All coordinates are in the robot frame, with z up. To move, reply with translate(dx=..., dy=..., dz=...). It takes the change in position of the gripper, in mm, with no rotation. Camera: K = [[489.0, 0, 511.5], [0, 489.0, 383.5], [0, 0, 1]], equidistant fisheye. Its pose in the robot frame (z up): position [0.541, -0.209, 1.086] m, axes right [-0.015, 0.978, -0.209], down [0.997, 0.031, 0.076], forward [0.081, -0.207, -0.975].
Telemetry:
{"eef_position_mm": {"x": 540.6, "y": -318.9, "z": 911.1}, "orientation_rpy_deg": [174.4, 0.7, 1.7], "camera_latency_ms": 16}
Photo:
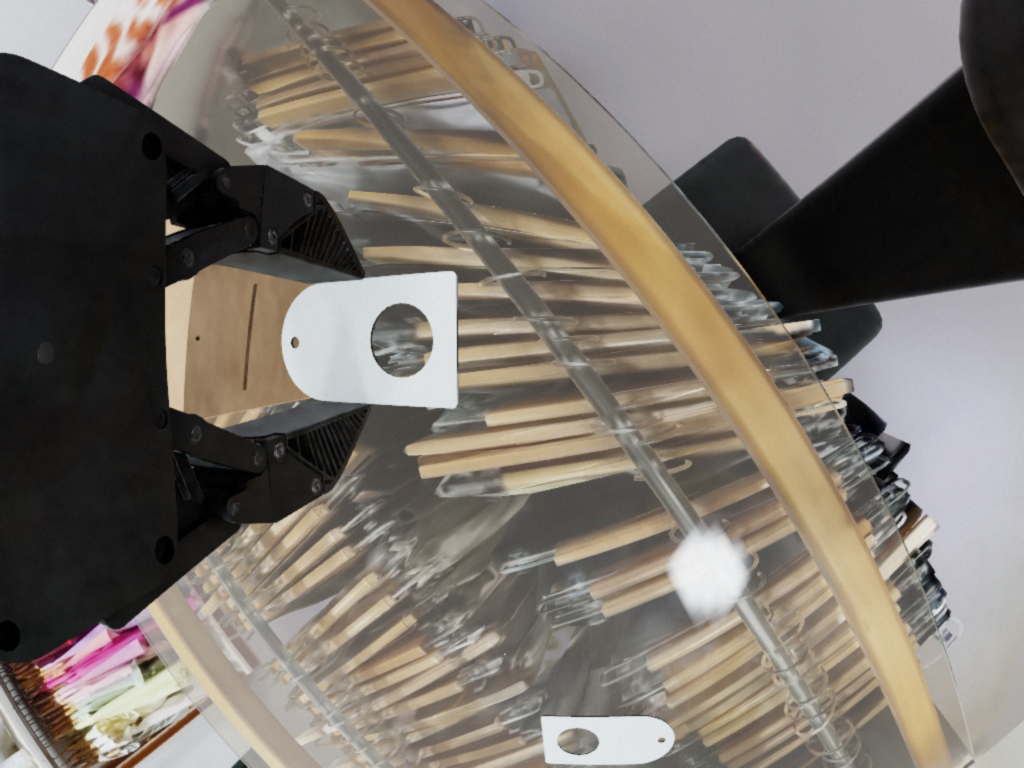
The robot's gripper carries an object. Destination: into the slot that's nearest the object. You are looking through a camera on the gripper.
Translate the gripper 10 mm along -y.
translate(dx=0.0, dy=-10.0, dz=0.0)
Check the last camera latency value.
16 ms
